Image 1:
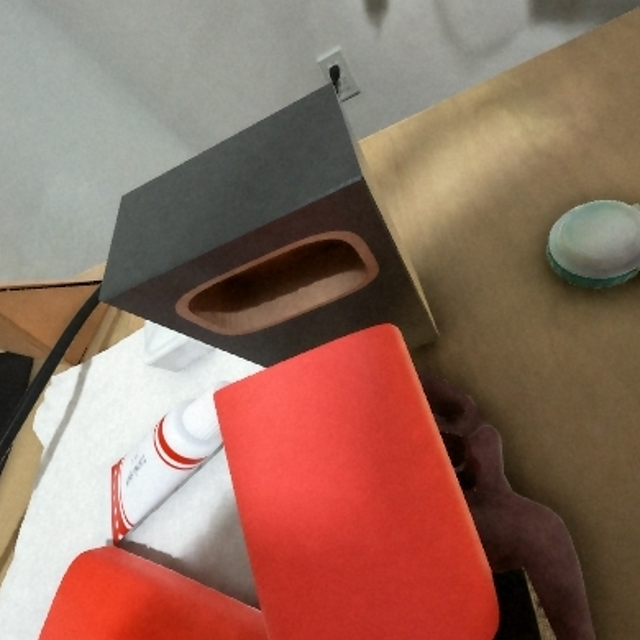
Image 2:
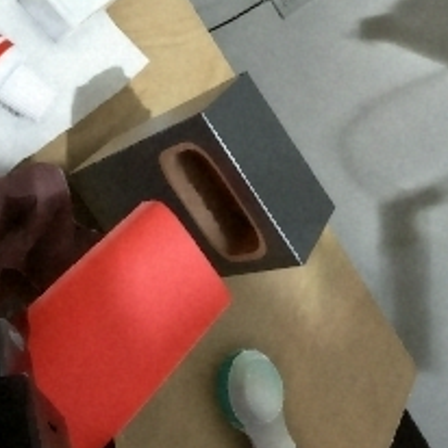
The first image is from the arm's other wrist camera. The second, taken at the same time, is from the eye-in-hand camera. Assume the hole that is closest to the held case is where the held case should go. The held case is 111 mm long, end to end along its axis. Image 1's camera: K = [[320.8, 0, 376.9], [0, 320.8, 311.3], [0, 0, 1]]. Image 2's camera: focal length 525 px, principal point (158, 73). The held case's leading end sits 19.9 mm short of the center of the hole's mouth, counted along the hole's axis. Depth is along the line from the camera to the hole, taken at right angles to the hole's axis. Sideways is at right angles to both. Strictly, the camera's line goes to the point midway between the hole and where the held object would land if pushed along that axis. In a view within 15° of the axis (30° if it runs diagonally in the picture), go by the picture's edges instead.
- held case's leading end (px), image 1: (309, 361)
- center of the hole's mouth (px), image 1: (280, 291)
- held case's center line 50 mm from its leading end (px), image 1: (389, 625)
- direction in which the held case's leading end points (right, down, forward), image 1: [-0.34, -0.91, 0.24]
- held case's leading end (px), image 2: (185, 251)
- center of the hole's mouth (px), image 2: (211, 203)
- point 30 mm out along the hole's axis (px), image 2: (163, 260)
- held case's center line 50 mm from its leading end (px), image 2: (66, 375)
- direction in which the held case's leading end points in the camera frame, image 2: [0.69, -0.52, 0.51]
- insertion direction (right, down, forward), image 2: [0.56, -0.41, 0.72]
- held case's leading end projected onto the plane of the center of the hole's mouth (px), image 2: (215, 214)
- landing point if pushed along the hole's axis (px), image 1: (298, 287)

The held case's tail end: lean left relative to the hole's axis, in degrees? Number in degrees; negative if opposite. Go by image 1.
-9

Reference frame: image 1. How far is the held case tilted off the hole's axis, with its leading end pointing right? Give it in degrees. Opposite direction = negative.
-9

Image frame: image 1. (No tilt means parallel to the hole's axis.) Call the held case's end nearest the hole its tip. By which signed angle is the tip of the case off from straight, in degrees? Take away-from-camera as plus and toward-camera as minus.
-13°

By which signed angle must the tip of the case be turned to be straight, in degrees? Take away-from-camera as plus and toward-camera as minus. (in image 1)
+13°

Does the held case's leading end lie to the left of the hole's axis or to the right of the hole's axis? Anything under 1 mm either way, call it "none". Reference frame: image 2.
right

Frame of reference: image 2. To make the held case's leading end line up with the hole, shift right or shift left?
left

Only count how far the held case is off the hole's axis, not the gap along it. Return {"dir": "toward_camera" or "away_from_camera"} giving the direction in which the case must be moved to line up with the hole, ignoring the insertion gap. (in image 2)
{"dir": "toward_camera"}

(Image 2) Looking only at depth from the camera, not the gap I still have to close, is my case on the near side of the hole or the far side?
It's on the far side.
